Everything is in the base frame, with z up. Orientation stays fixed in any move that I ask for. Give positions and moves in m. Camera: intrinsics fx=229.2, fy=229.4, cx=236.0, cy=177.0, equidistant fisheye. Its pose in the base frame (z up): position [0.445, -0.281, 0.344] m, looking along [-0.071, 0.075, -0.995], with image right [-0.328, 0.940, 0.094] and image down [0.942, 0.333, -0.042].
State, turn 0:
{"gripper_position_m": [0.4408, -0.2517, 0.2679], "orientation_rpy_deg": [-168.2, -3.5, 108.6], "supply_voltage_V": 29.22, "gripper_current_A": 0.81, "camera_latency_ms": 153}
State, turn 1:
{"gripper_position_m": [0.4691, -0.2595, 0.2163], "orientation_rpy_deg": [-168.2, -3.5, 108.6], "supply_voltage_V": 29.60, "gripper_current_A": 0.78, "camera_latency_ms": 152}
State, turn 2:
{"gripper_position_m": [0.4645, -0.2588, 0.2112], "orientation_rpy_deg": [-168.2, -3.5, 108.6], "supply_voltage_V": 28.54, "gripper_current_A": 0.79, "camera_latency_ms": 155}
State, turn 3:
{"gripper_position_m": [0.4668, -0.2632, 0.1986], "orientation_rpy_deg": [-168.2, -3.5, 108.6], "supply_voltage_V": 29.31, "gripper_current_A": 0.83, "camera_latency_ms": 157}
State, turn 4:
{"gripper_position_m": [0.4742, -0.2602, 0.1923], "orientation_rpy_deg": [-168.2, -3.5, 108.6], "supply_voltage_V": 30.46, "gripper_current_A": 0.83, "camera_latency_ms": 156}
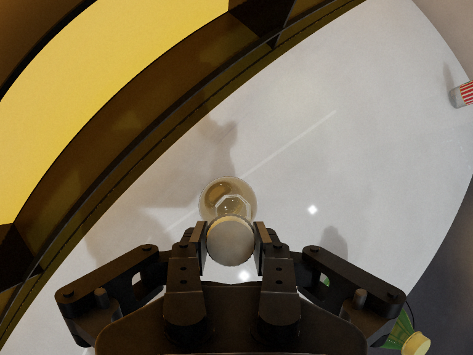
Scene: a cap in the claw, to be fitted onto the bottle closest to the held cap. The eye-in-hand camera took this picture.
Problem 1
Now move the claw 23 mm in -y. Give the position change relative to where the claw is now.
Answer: [0.0000, -0.0230, 0.0000]
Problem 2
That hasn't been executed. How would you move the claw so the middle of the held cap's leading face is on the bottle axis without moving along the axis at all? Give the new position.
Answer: [0.4587, -0.2626, 0.1923]
